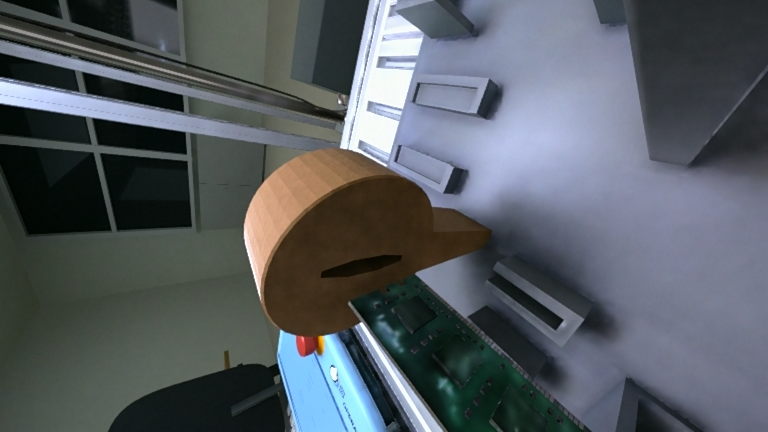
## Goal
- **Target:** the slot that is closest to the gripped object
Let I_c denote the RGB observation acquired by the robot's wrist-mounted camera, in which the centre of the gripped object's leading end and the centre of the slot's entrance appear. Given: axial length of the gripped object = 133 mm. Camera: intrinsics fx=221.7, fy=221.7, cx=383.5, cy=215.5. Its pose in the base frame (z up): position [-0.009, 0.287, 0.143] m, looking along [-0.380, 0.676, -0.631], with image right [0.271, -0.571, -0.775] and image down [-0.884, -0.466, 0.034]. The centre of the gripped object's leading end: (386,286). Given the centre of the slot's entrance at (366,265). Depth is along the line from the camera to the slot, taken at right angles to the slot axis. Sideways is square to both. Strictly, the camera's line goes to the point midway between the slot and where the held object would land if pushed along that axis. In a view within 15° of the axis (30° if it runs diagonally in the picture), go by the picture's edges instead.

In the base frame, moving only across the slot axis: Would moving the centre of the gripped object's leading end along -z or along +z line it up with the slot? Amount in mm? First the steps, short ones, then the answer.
Move right ≈ -0.4 mm, along [0.69, 0.00, -0.73]
Move farther from the camera ≈ -3.3 mm, along [-0.73, 0.00, -0.69]
z: -0.4 × -0.73 + -3.3 × -0.69 = 2.6 mm
Answer: 2.6 mm +z

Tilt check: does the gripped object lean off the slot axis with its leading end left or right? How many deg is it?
3 deg left

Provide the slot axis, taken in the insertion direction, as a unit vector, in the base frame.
[0.00, 1.00, 0.00]

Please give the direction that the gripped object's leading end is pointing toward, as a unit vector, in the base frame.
[0.02, 1.00, 0.09]

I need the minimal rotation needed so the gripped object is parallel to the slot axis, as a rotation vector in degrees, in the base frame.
[-5, 0, 1]

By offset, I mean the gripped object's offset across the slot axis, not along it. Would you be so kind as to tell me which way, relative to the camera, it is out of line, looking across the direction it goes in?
Away from the camera

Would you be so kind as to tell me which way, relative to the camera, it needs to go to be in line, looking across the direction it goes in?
Toward the camera

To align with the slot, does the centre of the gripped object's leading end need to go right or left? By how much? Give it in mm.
0.4 mm left

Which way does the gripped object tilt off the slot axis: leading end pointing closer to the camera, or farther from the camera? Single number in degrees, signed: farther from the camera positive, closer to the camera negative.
-4

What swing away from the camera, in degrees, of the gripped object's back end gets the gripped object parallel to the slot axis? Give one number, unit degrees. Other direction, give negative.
-4
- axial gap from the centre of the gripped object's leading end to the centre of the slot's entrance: 9.1 mm
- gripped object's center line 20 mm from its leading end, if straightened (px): (430,339)
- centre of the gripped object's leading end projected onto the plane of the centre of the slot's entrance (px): (371,269)
